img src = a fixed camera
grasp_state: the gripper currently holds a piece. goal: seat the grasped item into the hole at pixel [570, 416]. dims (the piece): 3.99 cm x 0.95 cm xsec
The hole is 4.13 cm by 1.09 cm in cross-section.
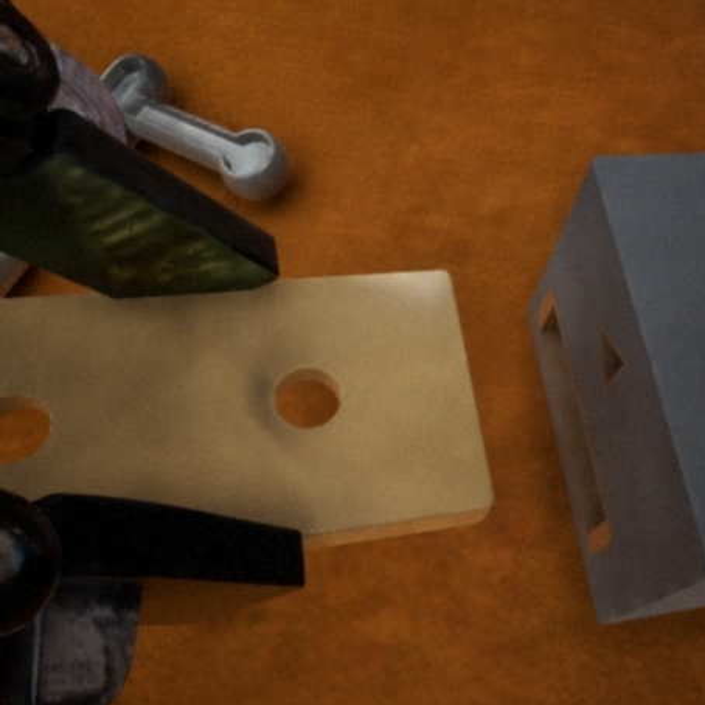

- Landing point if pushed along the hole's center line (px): (595, 378)
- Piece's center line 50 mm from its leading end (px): (123, 429)
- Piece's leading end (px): (466, 391)
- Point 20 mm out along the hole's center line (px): (463, 429)

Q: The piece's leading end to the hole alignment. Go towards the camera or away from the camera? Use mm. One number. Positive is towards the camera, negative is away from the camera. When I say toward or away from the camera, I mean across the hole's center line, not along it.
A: -15.3

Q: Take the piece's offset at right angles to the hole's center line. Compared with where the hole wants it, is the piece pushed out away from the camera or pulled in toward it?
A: Pulled in
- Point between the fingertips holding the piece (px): (238, 416)
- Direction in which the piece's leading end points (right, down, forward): [0.96, -0.10, 0.26]
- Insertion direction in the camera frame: [0.97, -0.09, 0.23]
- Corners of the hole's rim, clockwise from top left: (553, 304), (605, 519), (587, 535), (540, 331)
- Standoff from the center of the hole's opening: 21.7 mm

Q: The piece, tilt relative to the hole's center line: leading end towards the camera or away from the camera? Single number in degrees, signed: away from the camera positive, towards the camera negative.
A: 1

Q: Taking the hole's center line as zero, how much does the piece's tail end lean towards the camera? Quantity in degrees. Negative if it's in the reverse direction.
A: 1

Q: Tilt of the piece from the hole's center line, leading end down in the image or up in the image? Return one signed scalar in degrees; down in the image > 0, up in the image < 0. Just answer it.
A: 0

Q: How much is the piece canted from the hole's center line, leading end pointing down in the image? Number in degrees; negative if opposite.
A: 0

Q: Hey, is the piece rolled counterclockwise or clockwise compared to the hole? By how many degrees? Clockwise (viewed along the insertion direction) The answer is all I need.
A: Clockwise, 1 deg

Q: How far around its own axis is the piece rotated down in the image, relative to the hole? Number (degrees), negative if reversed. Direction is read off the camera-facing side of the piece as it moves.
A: 1
